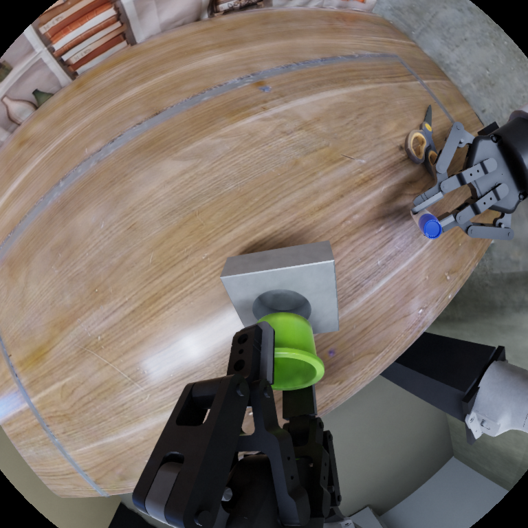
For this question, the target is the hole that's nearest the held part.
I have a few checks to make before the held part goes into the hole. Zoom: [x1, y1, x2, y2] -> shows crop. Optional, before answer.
[230, 260, 350, 380]
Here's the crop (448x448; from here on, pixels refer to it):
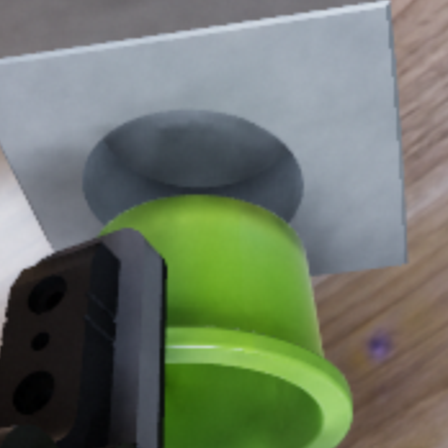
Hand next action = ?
Shift the held part 2 mm to the left and 3 mm toward the viewer. Then slide it straight in.
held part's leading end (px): (198, 263)
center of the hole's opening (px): (192, 190)
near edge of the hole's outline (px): (196, 109)
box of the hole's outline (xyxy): [82, 110, 303, 257]
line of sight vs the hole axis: 48 degrees
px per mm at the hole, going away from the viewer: 3.4
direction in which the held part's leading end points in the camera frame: [0.08, -0.58, 0.81]
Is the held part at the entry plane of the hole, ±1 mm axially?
no
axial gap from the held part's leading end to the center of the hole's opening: 16 mm
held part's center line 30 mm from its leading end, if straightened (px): (190, 403)
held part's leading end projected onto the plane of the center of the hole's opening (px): (201, 200)
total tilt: 1 degree
